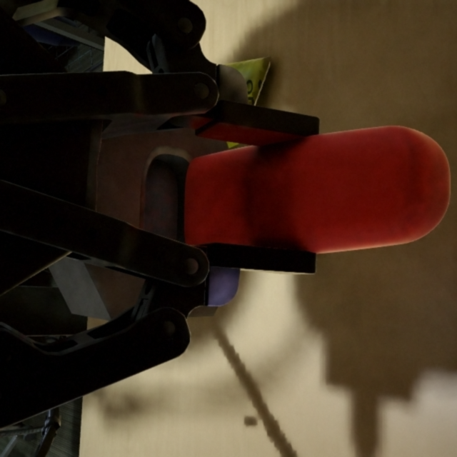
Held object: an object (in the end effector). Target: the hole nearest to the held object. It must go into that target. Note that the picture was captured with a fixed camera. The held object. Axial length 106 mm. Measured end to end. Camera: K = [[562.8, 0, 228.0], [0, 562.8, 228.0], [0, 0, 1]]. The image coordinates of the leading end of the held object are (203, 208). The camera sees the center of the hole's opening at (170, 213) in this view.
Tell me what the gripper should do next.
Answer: Shift the object 0.0150 m closer to the camera. Then slide it straight in.
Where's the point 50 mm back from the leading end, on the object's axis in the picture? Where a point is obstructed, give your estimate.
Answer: (290, 197)
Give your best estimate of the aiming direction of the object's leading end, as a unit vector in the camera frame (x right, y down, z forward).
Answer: [-0.64, 0.05, 0.77]
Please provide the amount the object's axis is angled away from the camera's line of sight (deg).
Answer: 37.5°
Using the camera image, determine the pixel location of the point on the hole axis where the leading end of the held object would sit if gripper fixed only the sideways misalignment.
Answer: (173, 213)
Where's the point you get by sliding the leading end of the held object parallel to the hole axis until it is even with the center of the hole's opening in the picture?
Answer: (200, 208)
